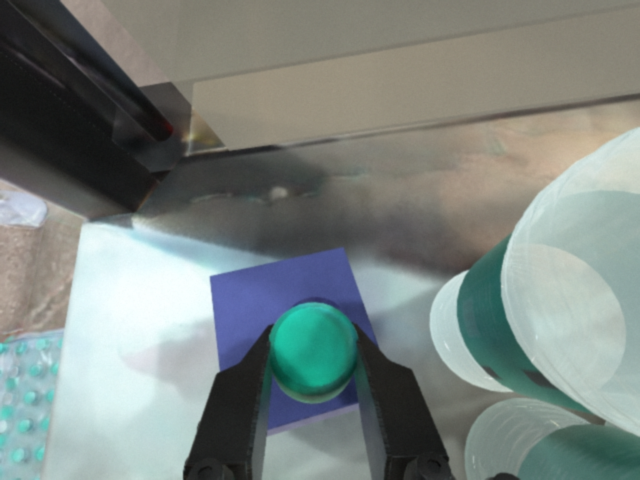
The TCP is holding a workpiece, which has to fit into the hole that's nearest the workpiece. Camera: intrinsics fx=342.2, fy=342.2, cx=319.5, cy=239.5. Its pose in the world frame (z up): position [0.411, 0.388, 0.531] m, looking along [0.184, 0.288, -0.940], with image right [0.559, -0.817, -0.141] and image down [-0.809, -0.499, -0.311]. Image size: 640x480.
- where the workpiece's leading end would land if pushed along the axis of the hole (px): [312, 370]
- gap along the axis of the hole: 23.0 mm
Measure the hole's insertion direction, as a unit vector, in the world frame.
[-0.29, 0.00, -0.96]
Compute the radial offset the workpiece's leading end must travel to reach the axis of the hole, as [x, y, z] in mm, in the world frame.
[14.7, 9.0, -4.4]
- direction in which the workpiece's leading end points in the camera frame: [-0.04, 0.54, 0.84]
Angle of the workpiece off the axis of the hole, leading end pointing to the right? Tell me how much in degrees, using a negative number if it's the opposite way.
-1
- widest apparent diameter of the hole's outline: 70 px
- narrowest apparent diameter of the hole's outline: 69 px
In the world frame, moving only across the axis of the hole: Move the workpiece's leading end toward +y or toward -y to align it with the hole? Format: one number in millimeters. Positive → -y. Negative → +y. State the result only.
-9.0
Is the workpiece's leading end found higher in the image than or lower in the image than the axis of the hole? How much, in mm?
17.7 mm lower
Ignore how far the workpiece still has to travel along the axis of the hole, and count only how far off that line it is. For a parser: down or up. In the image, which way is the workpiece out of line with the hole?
down
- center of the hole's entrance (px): [315, 329]
